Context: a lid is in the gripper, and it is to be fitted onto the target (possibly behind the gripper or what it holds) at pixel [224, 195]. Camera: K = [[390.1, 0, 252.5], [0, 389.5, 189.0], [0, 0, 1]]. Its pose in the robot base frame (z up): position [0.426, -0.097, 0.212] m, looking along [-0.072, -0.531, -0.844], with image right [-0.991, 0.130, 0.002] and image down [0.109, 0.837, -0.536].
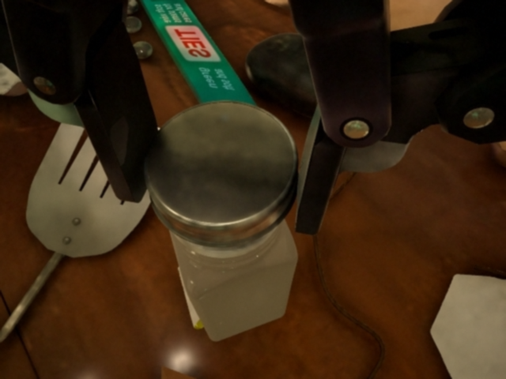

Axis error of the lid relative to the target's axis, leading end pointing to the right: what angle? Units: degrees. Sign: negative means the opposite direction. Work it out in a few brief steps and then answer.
Leading end at (224, 178)
10 mm back along its center line: (221, 159)
If it were straight, that would be at (221, 158)
The difference has a component of 1.0 px to the left
At about 3.61 px/mm, that's 1.0 / 3.61 = 0.3 mm
Its rear end leans asin(0.3 / 10) = 2° that way, so its leading end points to the right
So: +2
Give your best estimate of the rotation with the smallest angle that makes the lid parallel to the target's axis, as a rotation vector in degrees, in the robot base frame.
[2, -2, 0]
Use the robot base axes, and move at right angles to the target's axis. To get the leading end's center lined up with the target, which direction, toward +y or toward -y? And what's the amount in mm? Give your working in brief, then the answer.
Move to the right ≈ -0.5 mm, along [-1.00, 0.00, 0.00]
Move further from the camera ≈ 0.5 mm, along [0.00, -1.00, 0.00]
y: -0.5 × 0.0 + 0.5 × -1.0 = -0.5 mm
So: -y, 0.5 mm
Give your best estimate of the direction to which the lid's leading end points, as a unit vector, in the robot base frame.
[-0.03, -0.04, -1.00]
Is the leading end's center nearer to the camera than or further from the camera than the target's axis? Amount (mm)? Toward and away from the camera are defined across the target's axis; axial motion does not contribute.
nearer, 0.5 mm
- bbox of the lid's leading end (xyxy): [149, 120, 298, 248]
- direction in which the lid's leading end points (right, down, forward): [0.02, 0.50, 0.86]
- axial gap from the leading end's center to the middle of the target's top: 10.3 mm
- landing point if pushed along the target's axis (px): (226, 196)
